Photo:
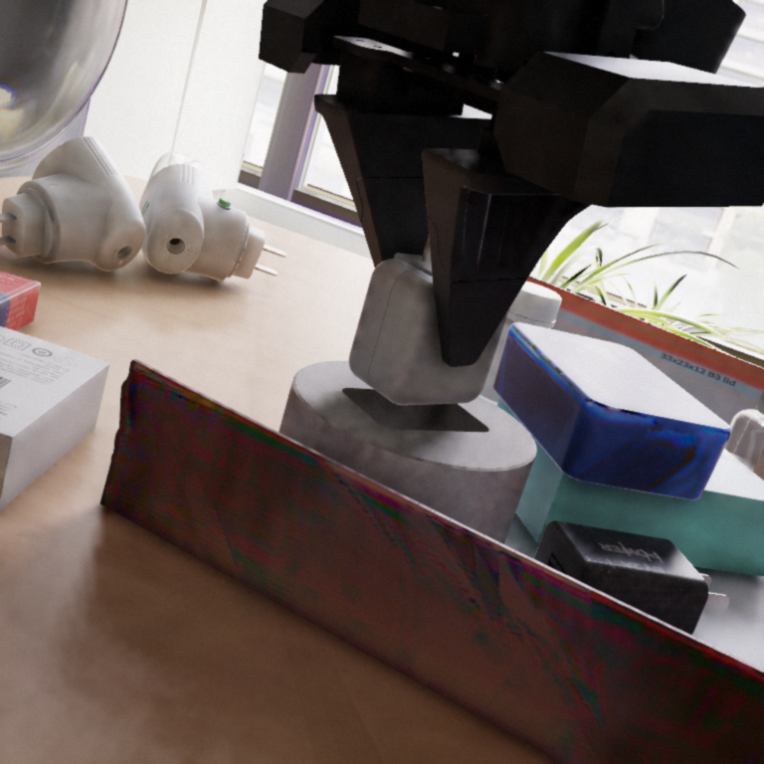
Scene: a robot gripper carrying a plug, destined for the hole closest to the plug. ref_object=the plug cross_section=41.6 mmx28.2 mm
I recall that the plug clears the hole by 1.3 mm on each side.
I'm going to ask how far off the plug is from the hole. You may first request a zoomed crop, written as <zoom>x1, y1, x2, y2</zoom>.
<zoom>260, 210, 570, 520</zoom>
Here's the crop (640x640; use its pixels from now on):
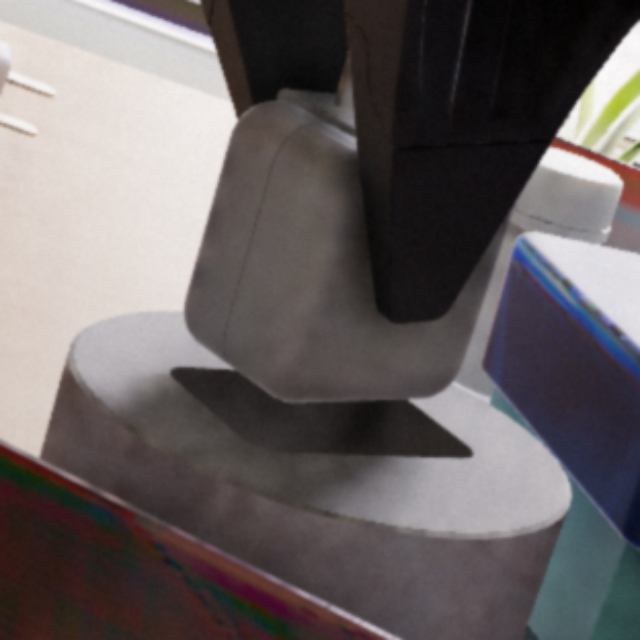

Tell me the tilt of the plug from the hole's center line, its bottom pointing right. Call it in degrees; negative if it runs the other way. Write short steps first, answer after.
Bottom at (313,372)
20 mm back along its center line: (348,257)
If it were straight, that would be at (348,257)
The difference has a component of 0.6 px left
At about 6.34 px/mm, that's 0.6 / 6.34 = 0.1 mm
Its top leans asin(0.1 / 20) = 0° that way
Answer: 0

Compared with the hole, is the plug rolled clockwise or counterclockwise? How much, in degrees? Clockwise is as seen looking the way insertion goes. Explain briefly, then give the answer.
Across its bottom, its midline runs from (265,339) to (363,407)
Matched to the hole, that would run from (273,340) to (355,407)
So it's rolled about 7° counterclockwise
Answer: counterclockwise, 7°

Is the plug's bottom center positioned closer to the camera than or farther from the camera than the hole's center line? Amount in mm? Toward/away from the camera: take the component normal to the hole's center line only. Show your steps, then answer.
Bottom at (313,372), hole at (322,412)
Gap along the axis ≈ 3.4 mm
Pushed straight in, it lands at (307,391)
Its miss has a component of 15.1 px farther from the camera
Scale that way ≈ 2.01 px/mm
Offset = 15.1 / 2.01 = 7.5 mm
Answer: farther, 7.5 mm

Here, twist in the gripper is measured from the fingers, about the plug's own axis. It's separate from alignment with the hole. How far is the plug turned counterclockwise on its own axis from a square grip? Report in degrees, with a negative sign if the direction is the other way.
+8

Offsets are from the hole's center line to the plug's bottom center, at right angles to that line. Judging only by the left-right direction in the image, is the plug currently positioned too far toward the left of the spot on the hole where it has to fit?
Yes

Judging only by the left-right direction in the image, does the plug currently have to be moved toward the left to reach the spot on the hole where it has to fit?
No
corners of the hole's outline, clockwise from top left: (158,365), (379,378), (485,459), (256,451)
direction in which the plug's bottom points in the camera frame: [-0.27, 0.91, 0.32]
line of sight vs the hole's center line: 71°
